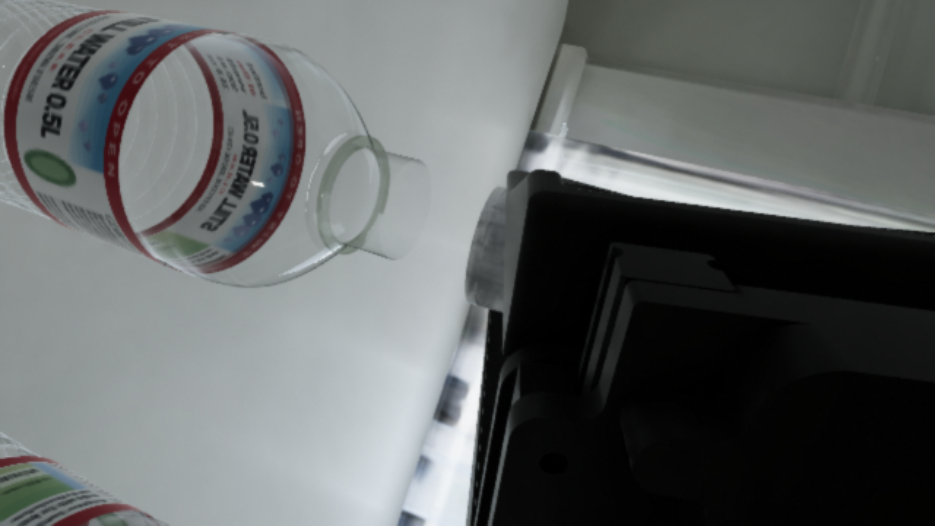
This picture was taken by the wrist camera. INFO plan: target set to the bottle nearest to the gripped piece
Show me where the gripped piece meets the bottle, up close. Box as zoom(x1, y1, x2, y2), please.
zoom(240, 70, 580, 410)
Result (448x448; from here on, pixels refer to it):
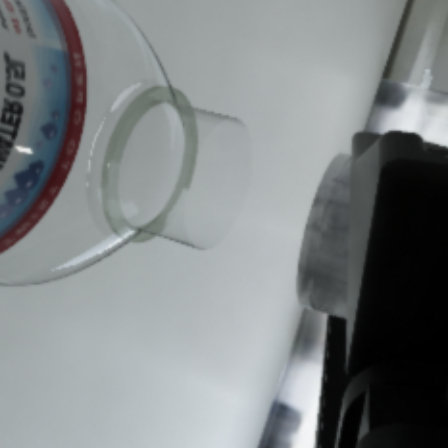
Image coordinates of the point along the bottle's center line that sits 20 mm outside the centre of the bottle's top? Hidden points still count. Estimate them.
(252, 193)
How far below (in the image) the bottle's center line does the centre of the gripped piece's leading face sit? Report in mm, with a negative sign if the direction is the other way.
+2.8
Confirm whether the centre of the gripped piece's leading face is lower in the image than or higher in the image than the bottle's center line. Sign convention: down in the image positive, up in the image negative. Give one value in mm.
+2.8
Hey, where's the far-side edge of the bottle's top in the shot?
(194, 178)
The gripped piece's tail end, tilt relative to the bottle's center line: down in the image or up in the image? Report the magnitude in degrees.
up, 1.8°
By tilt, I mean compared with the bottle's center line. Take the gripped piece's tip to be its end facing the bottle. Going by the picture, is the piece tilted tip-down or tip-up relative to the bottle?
tip-down
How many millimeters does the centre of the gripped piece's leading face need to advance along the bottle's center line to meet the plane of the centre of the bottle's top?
32.9 mm
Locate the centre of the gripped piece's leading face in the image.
(324, 230)
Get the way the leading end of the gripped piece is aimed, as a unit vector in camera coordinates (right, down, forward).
[-0.94, -0.25, 0.24]
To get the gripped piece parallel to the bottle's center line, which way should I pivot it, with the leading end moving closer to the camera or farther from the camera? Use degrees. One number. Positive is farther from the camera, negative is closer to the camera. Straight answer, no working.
+5.0
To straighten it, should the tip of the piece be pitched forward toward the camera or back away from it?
The tip should be pitched back away from the camera.
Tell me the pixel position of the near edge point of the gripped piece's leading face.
(305, 226)
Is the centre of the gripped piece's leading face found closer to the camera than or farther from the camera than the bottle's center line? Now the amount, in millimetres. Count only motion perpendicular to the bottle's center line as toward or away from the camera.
farther, 5.8 mm
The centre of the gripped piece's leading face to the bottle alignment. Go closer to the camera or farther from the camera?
closer
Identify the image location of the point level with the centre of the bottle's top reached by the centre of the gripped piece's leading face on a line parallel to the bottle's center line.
(168, 185)
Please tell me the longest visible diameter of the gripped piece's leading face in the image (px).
159 px
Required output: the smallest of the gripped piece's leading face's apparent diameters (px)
35 px
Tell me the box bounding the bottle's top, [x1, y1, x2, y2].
[108, 86, 199, 243]
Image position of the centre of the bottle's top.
(157, 166)
